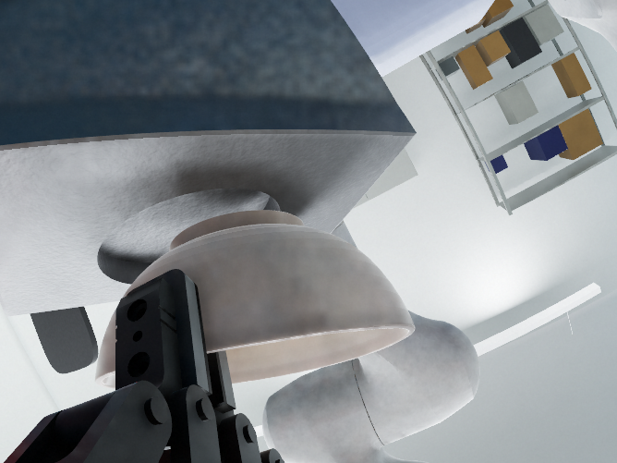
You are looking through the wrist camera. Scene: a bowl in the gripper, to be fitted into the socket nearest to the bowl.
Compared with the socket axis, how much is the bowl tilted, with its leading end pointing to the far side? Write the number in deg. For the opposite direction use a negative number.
-3
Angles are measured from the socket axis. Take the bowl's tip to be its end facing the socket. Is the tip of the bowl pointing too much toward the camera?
Yes
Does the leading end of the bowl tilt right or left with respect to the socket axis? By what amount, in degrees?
right, 9°
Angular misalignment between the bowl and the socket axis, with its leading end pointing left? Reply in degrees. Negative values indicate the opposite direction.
-9
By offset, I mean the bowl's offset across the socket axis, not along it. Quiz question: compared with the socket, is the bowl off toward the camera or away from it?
Toward it
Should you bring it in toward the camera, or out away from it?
Out away from it
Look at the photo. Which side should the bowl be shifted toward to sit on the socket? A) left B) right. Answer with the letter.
A
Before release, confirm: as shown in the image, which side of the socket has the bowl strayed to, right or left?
Right
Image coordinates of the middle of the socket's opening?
[190, 243]
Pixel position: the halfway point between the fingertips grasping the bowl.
[170, 316]
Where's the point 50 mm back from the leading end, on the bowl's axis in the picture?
[256, 361]
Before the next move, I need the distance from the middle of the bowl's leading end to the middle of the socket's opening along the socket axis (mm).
7.0 mm
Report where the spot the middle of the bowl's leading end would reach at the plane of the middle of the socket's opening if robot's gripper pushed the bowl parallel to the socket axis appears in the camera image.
[232, 226]
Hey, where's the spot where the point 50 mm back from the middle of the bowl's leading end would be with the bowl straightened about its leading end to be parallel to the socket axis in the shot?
[275, 355]
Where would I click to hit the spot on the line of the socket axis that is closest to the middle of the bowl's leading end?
[195, 258]
